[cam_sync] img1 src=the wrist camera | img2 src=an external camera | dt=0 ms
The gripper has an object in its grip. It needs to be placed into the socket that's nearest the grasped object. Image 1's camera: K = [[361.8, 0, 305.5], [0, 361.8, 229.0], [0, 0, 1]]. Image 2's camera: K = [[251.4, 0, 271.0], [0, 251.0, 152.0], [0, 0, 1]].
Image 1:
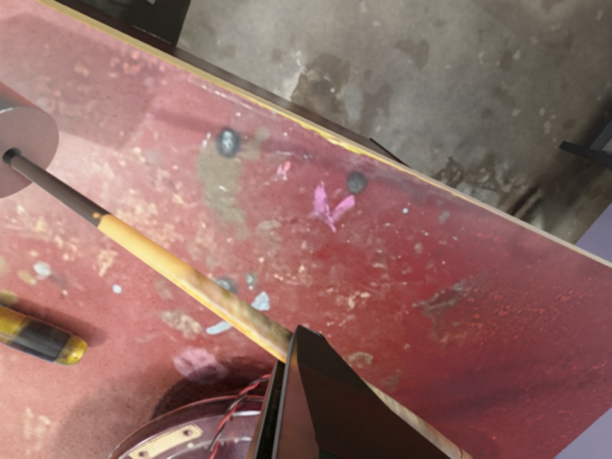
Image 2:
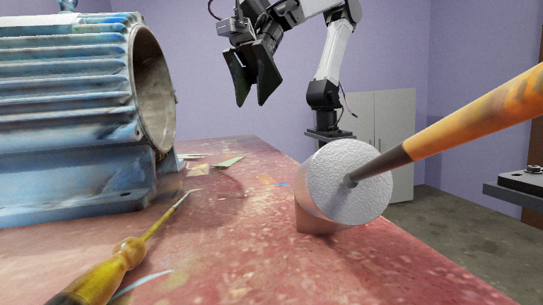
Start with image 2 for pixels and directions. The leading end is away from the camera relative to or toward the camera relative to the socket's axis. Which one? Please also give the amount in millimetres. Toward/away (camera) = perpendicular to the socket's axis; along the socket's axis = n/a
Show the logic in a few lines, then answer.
Image 2: leading end at (353, 177), socket at (350, 180)
Image 1: leading end at (15, 159), socket at (11, 155)
Let g be the gap along the axis, d the offset away from image 2's camera, and s the offset downward in image 2
s ≈ -1.6 mm
In image 2 it looks 2.0 mm out along the axis: 0.35 g + 0.94 d + 0.01 s = 2.0
In image 1 it looks 2.0 mm out along the axis: 0.81 g - 0.38 d + 0.45 s = 2.0
Solving: g = 3.7 mm, d = 0.8 mm
=> Away, 0.8 mm

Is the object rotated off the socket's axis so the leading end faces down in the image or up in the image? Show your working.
Leading end at (353, 177)
50 mm back along its center line: (411, 150)
If it were straight, that would be at (406, 164)
The difference has a component of 13.5 px up in the image
At about 2.85 px/mm, that's 13.5 / 2.85 = 4.7 mm
Its rear end leans asin(4.7 / 50) = 5° that way, so its leading end points down in the image
=> Down

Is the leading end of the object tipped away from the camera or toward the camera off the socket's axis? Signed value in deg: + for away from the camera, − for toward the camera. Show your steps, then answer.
If it were straight, the object would be seen about 21° from end-on
It's seen about 26° from end-on
Its rear end leans 26 - 21 = 5° away from the camera, so its leading end points toward the camera
=> -5

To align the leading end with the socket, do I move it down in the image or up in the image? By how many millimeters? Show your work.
Leading end at (353, 177), socket at (350, 180)
Gap along the axis ≈ 3.8 mm
Pushed straight in, it lands at (351, 177)
Its miss has a component of 2.9 px up in the image
Scale that way ≈ 1.81 px/mm
Offset = 2.9 / 1.81 = 1.6 mm
=> Down, 1.6 mm
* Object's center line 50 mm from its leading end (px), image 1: (103, 220)
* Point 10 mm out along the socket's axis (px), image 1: (30, 168)
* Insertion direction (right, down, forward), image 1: [-0.82, -0.57, -0.01]
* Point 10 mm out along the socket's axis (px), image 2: (357, 179)
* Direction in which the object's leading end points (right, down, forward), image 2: [-0.10, 0.28, 0.95]
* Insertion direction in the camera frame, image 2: [-0.05, 0.18, 0.98]
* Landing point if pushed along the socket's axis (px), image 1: (8, 155)
